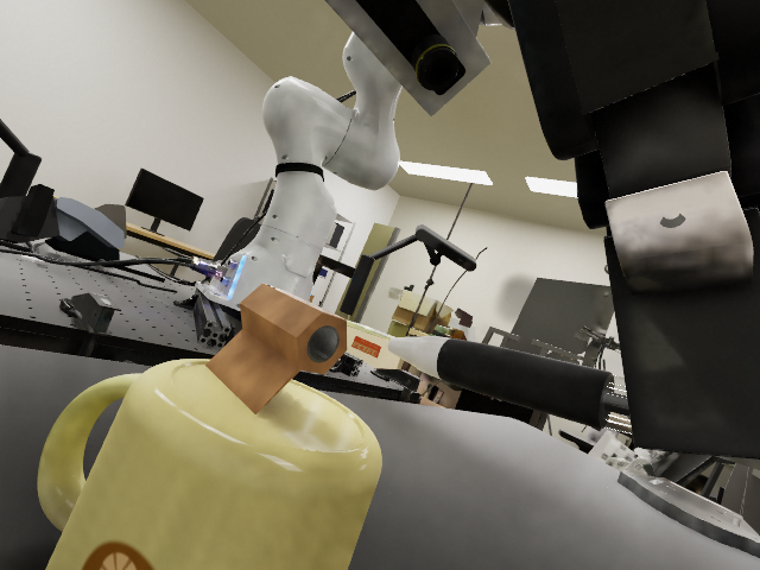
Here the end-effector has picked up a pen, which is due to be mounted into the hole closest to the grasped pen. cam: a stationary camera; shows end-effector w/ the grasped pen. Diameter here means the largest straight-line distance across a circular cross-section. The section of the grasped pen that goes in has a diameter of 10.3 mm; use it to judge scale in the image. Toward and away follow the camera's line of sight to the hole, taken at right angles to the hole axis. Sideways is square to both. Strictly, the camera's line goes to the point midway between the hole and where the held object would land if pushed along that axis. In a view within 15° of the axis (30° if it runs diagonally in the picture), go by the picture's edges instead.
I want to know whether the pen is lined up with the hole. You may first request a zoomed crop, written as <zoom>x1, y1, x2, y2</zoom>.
<zoom>260, 200, 540, 480</zoom>
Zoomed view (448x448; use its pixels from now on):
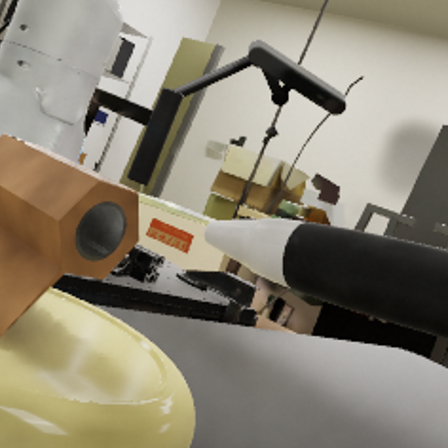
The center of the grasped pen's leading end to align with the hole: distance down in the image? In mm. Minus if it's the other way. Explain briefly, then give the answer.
Leading end at (210, 232), hole at (101, 231)
Gap along the axis ≈ 29.6 mm
Pushed straight in, it lands at (108, 183)
Its miss has a component of 46.2 px up in the image
Scale that way ≈ 4.91 px/mm
Offset = 46.2 / 4.91 = 9.4 mm
Answer: 9.4
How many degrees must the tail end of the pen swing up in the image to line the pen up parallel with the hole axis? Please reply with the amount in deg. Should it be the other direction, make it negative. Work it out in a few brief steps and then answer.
Leading end at (210, 232)
30 mm back along its center line: (370, 273)
If it were straight, that would be at (361, 304)
The difference has a component of 31.5 px up in the image
At about 7.15 px/mm, that's 31.5 / 7.15 = 4.4 mm
Its tail end leans asin(4.4 / 30) = 8° that way, so its leading end points down in the image
Answer: -8
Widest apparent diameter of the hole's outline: 55 px
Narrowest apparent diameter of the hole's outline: 40 px
